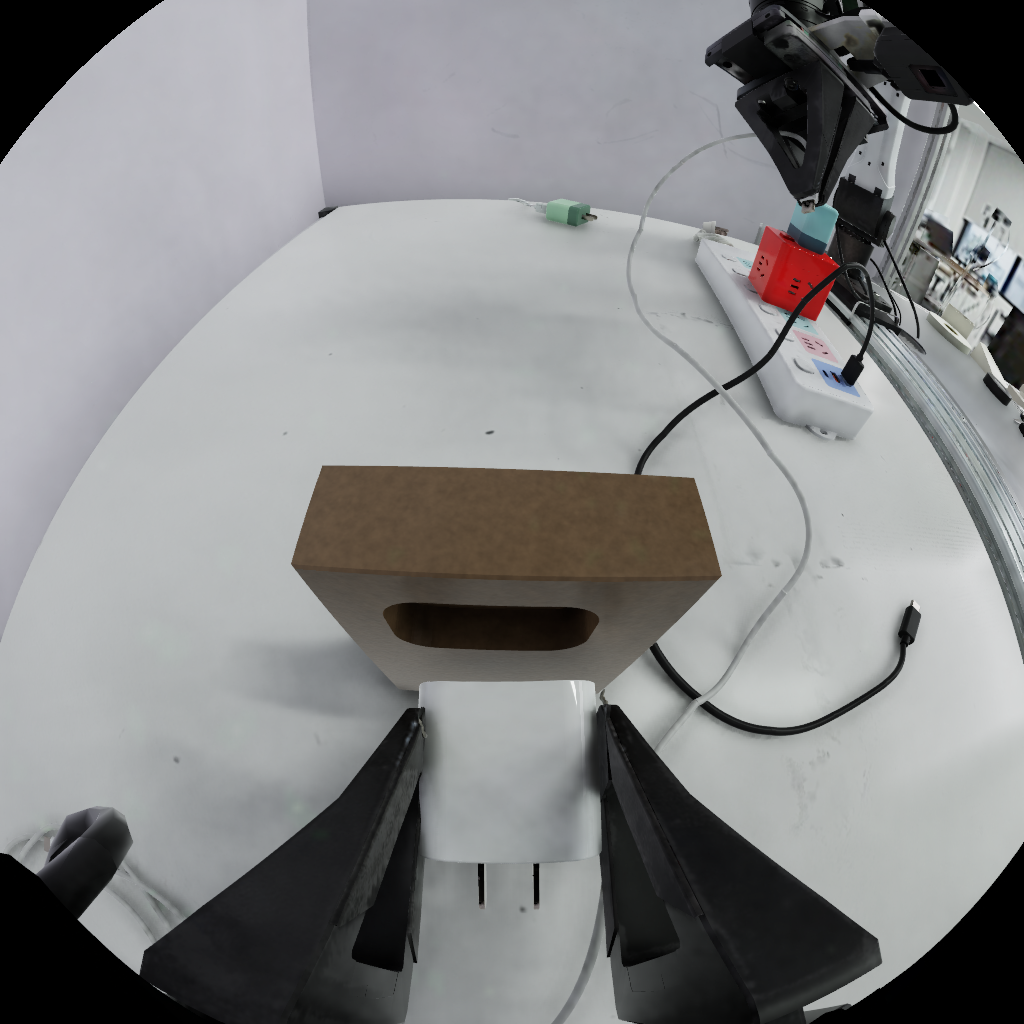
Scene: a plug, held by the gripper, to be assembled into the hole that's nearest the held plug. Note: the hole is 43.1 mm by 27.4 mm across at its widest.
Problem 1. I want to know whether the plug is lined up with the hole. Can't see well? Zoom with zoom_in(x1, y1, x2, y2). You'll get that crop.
zoom_in(260, 480, 760, 980)
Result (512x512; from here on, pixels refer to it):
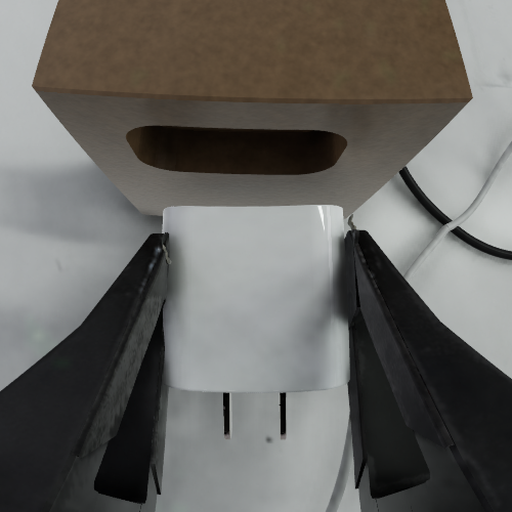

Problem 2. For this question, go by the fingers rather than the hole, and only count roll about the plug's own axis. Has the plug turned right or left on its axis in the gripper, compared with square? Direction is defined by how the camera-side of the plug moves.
Left

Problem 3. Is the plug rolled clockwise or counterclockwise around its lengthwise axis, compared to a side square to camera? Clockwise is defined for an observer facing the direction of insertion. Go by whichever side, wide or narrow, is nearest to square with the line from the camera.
Counterclockwise

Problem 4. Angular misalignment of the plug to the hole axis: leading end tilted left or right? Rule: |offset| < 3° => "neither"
neither

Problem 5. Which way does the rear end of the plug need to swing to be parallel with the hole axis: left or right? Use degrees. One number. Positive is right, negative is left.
-1

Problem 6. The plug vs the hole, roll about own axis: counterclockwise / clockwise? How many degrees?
Counterclockwise, 4°

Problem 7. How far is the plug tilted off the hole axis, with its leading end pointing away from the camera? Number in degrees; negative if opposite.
-3

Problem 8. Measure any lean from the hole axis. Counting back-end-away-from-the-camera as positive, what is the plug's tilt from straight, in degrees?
3 degrees

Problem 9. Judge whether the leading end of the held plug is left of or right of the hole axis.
Right

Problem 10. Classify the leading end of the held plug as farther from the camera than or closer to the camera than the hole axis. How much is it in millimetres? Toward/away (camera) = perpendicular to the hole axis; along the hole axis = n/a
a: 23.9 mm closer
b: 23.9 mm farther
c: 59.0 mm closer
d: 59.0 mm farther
b

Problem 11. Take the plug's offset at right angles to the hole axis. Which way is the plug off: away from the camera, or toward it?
away

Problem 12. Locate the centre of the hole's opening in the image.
(236, 154)

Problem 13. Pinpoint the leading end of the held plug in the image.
(253, 214)

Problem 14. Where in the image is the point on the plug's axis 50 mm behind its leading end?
(255, 409)

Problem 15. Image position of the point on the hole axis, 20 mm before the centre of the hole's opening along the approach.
(233, 252)

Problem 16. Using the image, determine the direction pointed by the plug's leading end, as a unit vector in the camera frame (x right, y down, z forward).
[-0.01, -0.85, 0.53]

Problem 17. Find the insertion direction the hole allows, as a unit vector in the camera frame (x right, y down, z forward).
[0.01, -0.81, 0.58]

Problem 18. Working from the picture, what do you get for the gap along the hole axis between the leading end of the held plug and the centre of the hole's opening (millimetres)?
7.6 mm

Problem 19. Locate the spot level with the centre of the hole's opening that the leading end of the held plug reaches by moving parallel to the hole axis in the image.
(253, 185)
